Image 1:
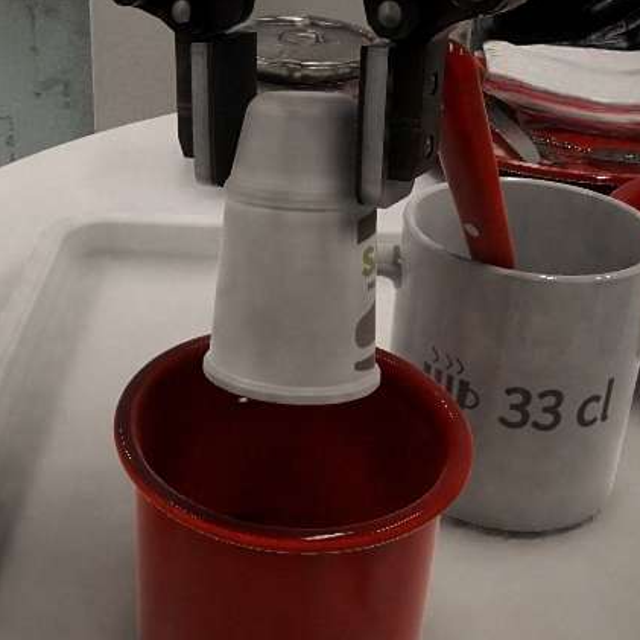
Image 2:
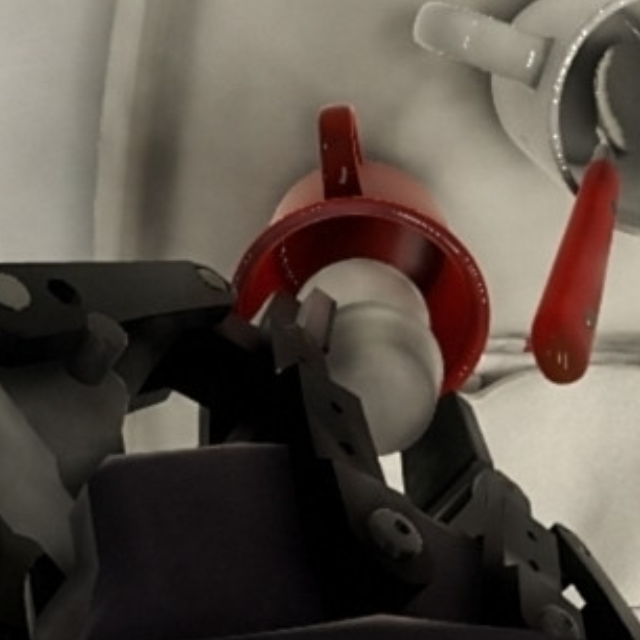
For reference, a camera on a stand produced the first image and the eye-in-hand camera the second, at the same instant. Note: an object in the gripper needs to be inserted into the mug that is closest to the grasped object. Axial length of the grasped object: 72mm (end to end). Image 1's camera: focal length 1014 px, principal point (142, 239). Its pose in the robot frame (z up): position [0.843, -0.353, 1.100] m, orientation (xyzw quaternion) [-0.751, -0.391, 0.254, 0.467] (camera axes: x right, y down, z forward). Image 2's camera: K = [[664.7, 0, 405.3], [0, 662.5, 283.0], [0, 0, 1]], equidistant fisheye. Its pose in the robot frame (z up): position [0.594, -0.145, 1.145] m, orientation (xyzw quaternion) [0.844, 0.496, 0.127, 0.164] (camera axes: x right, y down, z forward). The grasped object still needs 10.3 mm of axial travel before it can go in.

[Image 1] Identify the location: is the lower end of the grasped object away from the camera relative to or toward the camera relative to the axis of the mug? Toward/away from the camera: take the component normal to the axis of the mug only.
Away

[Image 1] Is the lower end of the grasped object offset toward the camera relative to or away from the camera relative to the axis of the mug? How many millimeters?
Away, 5.4 mm

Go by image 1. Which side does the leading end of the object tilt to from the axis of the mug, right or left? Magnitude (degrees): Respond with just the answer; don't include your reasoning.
Left, 0.1°

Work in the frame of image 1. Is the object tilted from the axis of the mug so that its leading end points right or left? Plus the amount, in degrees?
Left, 0.1°

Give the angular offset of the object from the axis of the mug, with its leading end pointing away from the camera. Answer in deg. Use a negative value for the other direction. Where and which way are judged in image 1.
-13.7

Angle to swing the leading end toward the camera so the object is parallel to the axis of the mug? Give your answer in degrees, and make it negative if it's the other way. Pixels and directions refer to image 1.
-13.7
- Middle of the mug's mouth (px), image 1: (291, 418)
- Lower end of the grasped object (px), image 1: (290, 373)
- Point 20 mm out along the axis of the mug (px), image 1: (294, 352)
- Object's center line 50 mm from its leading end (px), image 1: (301, 183)
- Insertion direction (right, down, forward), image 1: [0.02, 0.90, 0.43]
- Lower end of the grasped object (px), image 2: (359, 327)
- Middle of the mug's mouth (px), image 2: (358, 327)
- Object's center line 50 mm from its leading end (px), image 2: (368, 375)
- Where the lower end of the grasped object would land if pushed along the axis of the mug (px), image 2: (359, 313)
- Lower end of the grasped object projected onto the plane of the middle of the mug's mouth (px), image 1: (288, 406)

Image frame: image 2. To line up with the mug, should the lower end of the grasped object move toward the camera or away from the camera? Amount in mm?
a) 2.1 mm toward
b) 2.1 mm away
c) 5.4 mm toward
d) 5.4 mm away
d

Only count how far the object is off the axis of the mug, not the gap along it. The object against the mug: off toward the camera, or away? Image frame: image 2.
toward the camera

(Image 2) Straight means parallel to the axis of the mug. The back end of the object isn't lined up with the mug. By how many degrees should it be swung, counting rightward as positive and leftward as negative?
-3.0°

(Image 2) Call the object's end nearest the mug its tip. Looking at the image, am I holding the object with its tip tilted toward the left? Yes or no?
Yes
